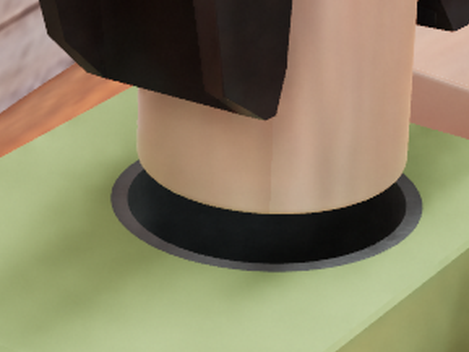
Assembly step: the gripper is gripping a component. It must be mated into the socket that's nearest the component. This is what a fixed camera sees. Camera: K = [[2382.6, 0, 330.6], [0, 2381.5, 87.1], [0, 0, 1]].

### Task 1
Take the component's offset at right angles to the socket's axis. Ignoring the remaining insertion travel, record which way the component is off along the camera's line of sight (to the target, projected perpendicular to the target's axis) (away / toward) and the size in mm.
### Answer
Toward, 2.8 mm
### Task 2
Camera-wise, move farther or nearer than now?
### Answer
Farther
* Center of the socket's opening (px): [267, 198]
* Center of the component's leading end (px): [271, 156]
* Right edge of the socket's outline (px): [406, 203]
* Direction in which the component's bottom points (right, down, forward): [-0.05, 0.92, 0.40]
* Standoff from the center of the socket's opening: 0.0065 m
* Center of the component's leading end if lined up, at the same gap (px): [269, 145]
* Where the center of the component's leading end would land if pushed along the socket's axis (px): [269, 209]
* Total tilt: 0 degrees
